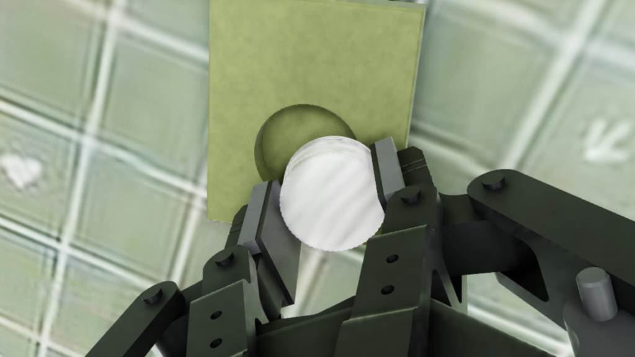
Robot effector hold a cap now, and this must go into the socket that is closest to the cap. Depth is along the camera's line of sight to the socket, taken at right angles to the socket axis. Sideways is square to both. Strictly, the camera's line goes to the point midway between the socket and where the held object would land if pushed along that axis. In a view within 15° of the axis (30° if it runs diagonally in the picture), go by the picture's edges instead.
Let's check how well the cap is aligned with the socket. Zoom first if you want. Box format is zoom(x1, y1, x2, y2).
zoom(150, 20, 470, 340)
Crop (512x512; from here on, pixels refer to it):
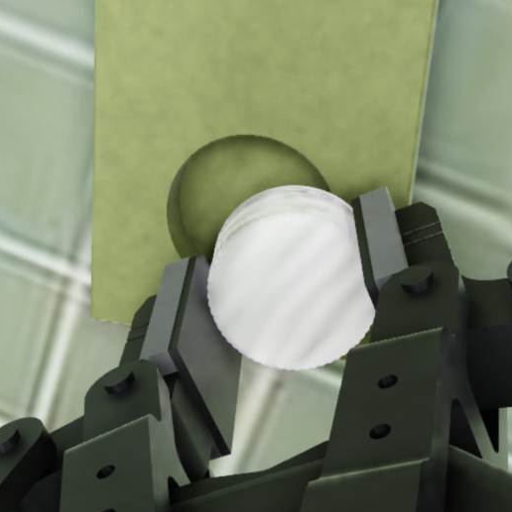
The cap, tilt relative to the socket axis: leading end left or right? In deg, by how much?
left, 8.3°
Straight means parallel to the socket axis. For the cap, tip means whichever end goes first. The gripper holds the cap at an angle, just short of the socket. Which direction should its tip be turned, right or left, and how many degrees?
Right, 8.3 degrees
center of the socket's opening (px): [250, 219]
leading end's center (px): [295, 262]
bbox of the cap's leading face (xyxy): [215, 185, 376, 334]
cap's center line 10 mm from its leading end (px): [293, 282]
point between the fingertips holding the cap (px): [294, 283]
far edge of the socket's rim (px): [211, 287]
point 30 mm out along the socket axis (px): [213, 273]
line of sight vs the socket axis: 22.4°
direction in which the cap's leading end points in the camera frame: [0.05, -0.37, 0.93]
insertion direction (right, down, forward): [0.20, -0.34, 0.92]
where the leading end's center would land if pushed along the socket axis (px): [302, 247]
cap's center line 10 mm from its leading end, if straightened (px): [285, 281]
